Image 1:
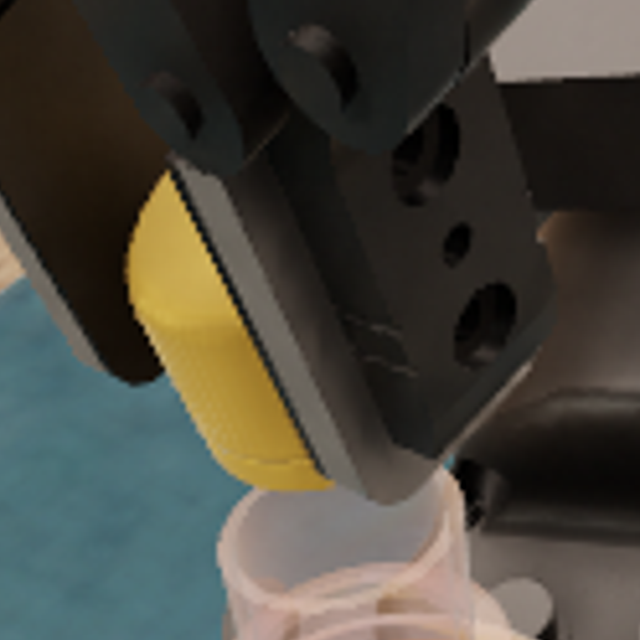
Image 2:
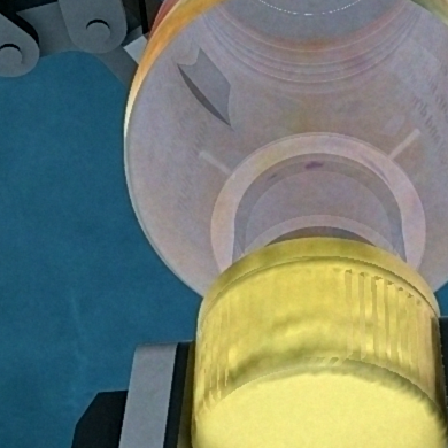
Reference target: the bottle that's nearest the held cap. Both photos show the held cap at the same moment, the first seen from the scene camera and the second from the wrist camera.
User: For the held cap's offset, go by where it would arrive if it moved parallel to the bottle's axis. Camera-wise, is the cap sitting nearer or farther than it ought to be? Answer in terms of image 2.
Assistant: nearer
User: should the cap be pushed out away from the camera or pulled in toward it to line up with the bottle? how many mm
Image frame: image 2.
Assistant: pushed out away from the camera, 4.5 mm
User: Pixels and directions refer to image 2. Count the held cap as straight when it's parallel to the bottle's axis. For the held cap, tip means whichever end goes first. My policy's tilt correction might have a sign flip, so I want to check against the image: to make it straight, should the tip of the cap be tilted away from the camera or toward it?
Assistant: The tip should be tilted away from the camera.
